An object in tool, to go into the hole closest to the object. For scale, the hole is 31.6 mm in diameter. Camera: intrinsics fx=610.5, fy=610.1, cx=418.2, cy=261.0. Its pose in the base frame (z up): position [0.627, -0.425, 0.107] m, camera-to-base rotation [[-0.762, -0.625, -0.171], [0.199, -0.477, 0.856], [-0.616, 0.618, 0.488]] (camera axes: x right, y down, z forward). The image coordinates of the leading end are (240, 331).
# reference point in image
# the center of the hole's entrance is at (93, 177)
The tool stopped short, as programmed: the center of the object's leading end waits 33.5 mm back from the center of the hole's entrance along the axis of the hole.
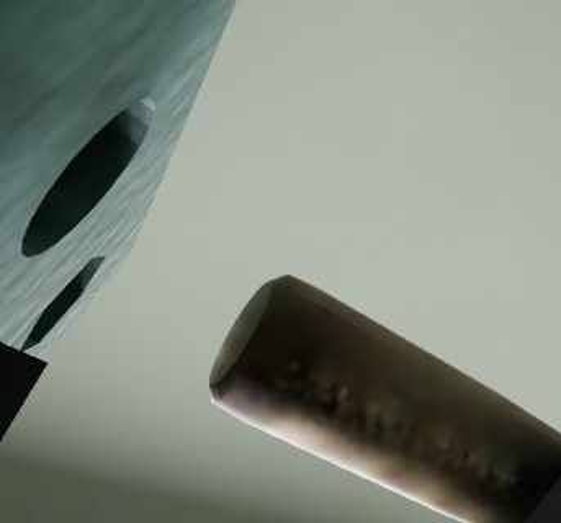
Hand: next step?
Swing the object's tail end 5 deg down in the image and 6 deg closer to the camera, pivoting on its leading end. Shift the object 8 mm up in the image. Then slide it straight in.
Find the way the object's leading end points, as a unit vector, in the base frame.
[0.97, -0.23, -0.01]
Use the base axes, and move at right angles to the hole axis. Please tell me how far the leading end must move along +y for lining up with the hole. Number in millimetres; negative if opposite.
7
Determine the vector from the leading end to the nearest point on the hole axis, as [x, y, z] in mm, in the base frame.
[0.6, 6.6, -4.4]
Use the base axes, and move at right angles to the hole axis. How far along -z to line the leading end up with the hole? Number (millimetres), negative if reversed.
4
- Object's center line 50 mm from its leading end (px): (462, 447)
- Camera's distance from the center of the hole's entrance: 11.3 cm
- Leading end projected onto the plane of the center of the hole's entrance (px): (59, 214)
